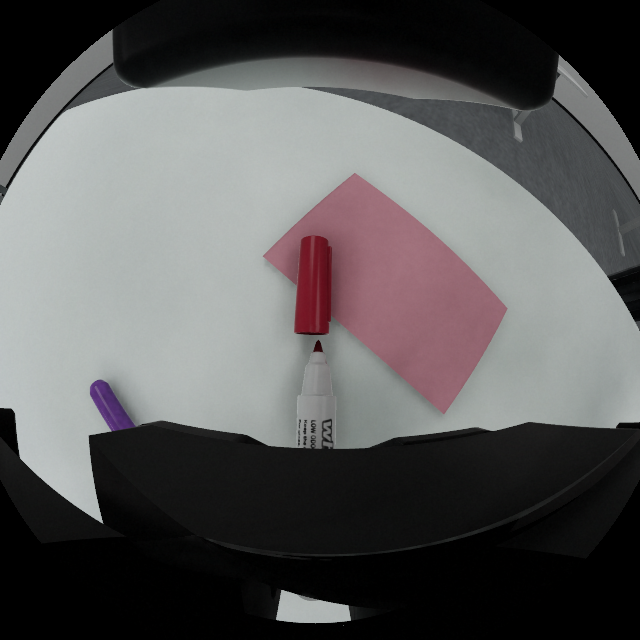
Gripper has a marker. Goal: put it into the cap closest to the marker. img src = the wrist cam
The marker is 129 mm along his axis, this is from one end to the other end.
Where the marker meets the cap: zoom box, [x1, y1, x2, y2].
[270, 320, 370, 420]
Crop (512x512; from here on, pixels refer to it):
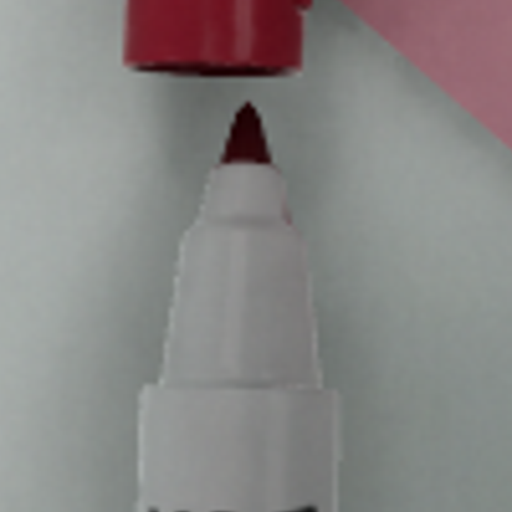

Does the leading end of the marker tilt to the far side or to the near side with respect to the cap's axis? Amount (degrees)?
13.3° to the far side

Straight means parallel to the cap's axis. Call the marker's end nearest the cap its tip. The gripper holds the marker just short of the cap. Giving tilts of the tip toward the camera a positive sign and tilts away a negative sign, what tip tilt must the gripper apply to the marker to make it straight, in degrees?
+13.3°

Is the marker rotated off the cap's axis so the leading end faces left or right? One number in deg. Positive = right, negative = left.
0.2

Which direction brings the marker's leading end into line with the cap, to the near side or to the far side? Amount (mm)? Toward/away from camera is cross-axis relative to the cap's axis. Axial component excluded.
Hard to tell from this view: probably between 15 mm to the near side and 9 mm to the far side. A closer look or another angle would help.

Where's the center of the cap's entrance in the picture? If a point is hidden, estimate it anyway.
(212, 70)

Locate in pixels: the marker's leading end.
(247, 101)

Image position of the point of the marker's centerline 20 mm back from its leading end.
(241, 330)

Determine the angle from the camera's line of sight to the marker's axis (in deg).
73.8

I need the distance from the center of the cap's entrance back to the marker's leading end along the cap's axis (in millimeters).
2

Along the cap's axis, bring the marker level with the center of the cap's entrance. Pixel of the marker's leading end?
(248, 73)
